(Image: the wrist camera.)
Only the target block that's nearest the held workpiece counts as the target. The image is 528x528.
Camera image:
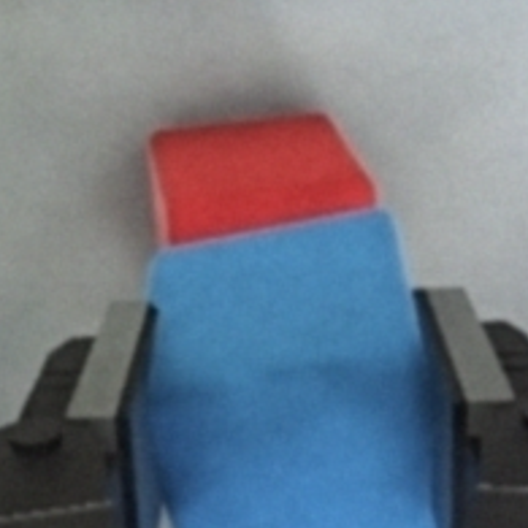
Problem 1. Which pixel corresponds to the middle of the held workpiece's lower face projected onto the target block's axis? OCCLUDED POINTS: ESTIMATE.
[320, 397]
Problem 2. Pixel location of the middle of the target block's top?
[280, 298]
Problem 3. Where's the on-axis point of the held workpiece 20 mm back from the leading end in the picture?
[300, 418]
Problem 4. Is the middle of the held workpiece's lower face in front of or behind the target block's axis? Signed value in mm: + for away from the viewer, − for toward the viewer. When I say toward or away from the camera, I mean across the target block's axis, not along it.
-12.1
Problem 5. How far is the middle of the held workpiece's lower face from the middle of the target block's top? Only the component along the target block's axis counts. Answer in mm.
30.8 mm
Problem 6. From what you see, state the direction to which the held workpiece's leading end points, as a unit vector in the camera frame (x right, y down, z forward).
[-0.05, -0.47, 0.88]
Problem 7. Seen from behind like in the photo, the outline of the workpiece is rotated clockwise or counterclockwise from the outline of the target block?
counterclockwise
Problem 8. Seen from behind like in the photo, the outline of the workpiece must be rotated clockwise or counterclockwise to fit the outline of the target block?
clockwise
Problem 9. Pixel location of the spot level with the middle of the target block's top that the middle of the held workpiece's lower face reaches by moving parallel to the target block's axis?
[258, 241]
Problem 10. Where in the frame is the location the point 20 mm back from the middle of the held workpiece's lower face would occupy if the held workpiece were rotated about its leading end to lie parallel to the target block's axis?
[328, 413]
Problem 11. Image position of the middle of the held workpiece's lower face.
[296, 335]
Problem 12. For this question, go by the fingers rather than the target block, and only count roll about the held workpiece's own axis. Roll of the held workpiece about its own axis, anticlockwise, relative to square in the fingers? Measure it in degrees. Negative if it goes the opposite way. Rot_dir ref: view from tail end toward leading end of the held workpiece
10
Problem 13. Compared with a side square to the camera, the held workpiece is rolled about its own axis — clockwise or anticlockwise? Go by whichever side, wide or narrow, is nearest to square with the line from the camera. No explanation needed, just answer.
anticlockwise
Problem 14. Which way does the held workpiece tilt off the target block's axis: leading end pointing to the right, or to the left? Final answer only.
right
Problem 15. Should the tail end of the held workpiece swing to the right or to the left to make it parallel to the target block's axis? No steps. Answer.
right
